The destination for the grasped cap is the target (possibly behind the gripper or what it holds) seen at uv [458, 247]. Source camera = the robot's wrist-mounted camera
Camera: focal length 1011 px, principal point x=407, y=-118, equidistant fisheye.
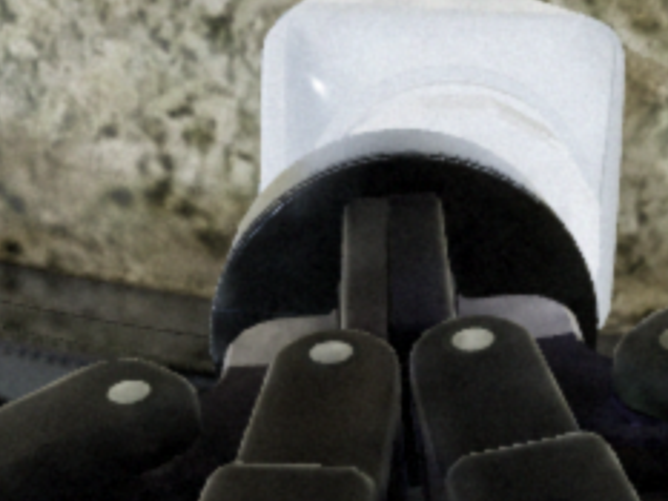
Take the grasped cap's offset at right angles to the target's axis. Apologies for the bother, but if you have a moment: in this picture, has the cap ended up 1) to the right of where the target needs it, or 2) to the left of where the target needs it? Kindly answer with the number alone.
2
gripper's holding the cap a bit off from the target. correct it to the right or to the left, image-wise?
to the right
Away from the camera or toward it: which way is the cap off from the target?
away
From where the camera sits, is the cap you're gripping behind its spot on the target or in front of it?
Behind
